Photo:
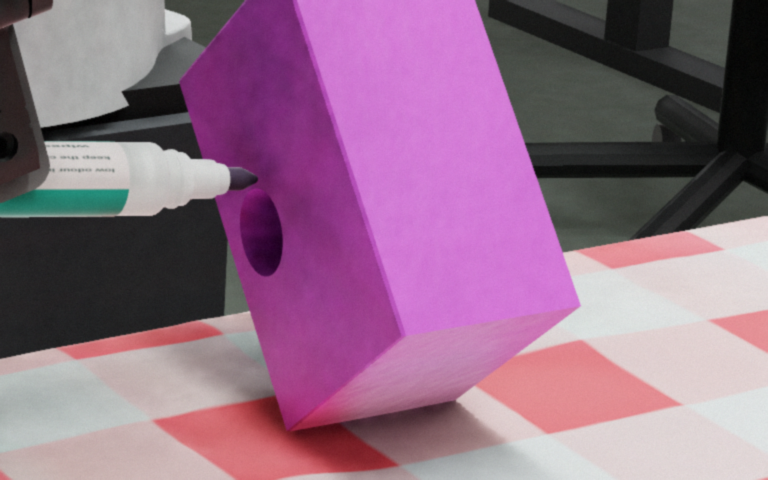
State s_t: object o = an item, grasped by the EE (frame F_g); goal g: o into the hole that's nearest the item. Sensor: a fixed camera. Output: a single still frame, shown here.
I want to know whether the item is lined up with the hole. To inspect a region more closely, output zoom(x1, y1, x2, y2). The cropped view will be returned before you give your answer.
zoom(20, 10, 350, 340)
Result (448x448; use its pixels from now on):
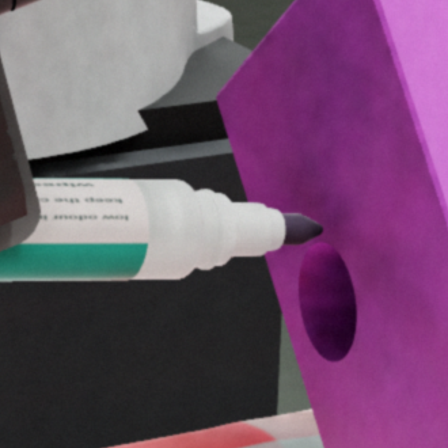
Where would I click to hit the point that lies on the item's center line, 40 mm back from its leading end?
(104, 229)
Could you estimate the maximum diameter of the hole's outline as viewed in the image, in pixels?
120 px
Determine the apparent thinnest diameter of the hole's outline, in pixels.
56 px
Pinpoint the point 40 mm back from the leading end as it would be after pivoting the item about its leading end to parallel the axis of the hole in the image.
(103, 257)
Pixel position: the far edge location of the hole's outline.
(299, 305)
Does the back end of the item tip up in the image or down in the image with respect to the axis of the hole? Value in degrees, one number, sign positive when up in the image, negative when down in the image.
6
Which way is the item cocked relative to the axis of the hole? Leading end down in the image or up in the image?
down
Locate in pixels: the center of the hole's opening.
(327, 302)
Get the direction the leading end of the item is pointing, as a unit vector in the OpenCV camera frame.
[0.84, -0.01, 0.53]
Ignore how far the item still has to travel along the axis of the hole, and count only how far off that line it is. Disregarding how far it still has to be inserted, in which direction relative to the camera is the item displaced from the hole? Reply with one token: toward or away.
toward
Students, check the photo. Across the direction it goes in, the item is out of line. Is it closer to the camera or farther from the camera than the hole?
Closer
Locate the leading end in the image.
(321, 229)
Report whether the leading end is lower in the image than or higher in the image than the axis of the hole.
higher
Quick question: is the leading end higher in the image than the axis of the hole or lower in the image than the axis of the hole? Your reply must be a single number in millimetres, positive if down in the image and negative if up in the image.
-12.2
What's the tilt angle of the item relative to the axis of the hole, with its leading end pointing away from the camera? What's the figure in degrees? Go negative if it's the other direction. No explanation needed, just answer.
2
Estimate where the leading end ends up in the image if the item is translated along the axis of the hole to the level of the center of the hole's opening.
(329, 228)
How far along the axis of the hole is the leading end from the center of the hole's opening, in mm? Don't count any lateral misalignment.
1.5 mm
